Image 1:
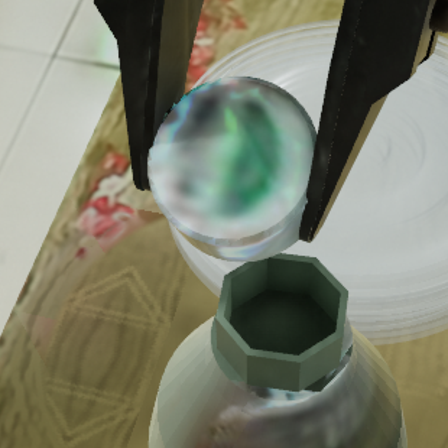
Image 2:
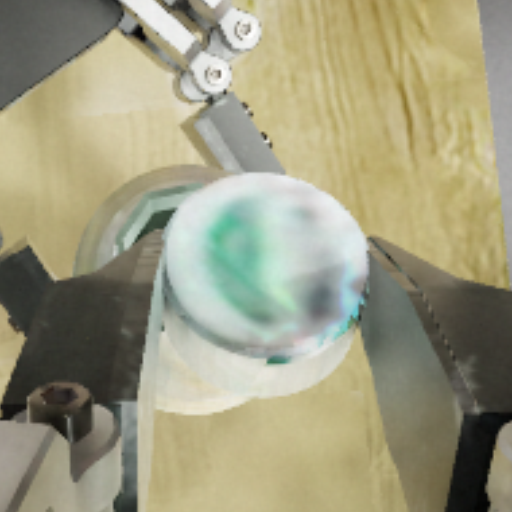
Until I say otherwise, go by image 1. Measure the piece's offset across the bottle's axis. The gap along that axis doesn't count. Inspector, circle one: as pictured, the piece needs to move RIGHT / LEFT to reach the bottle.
Right
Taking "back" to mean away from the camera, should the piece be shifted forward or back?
forward
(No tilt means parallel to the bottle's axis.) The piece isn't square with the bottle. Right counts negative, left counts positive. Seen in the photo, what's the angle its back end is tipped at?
9°
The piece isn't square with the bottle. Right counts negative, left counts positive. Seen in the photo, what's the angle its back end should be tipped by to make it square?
-9°
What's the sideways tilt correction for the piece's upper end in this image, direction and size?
Right, 9°
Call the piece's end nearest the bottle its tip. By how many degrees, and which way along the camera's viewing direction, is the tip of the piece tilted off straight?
22° away from the camera
